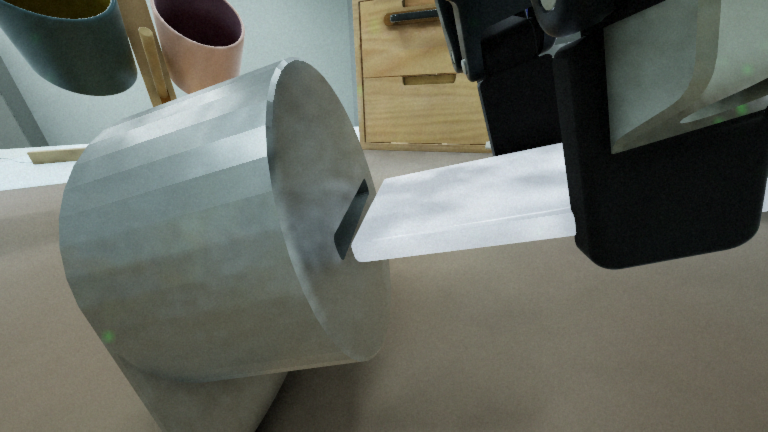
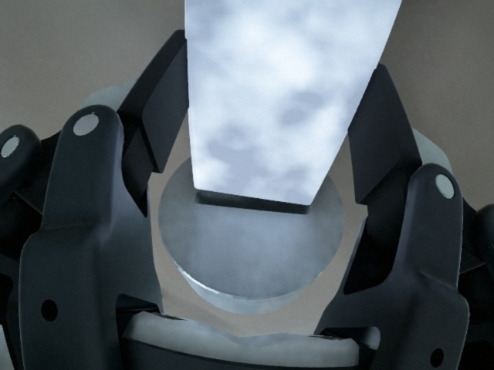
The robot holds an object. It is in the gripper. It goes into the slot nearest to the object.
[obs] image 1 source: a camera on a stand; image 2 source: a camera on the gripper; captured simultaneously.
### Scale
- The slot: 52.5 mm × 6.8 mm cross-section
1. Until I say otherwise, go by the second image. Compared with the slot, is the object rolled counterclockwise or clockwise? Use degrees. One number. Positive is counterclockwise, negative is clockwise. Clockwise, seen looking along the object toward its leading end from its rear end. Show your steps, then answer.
Across its leading end, its midline runs from [195, 184] to [310, 201]
Matched to the slot, that would run from [195, 184] to [310, 202]
So it's rolled about 0°
Final answer: 0

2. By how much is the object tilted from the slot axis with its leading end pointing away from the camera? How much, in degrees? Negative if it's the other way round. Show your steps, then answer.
If it were straight, the object would be seen about 35° from end-on
It's seen about 36° from end-on
Its rear end leans 36 - 35 = 1° away from the camera, so its leading end points towards the camera
Final answer: -1

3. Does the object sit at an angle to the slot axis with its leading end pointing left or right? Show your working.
Leading end at [253, 193]
50 mm back along its center line: [273, 94]
If it were straight, that would be at [258, 95]
The difference has a component of 14.9 px right
At about 3.41 px/mm, that's 14.9 / 3.41 = 4.4 mm
Its rear end leans asin(4.4 / 50) = 5° that way, so its leading end points left
Final answer: Left

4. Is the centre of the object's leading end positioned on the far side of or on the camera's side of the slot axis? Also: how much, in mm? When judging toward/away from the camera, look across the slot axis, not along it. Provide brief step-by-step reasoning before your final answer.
The second image: leading end at [253, 193], slot at [252, 203]
The first image: leading end at [372, 210], slot at [356, 208]
Let g be the gap along the axis, d the offset away from the second image's camera, and s the offset to the right in the second image
s ≈ 0.3 mm
In the second image it looks 4.2 mm out along the axis: 0.54 g + 0.84 d = 4.2
In the first image it looks 4.7 mm out along the axis: 0.96 g + 0.1 d - 0.24 s = 4.7
Solving: g = 4.8 mm, d = 1.9 mm
Final answer: 1.9 mm to the far side
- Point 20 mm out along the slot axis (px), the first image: [417, 193]
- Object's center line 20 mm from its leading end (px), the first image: [434, 199]
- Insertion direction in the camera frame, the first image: [-0.96, 0.22, 0.17]
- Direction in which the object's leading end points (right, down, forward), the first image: [-0.96, 0.16, 0.23]
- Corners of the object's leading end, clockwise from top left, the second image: [196, 179], [310, 196], [310, 207], [193, 190]
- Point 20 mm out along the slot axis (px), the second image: [253, 174]
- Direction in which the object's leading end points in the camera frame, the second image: [-0.10, 0.61, 0.79]
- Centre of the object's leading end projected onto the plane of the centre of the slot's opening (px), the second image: [252, 199]
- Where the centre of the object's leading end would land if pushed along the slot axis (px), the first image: [358, 213]
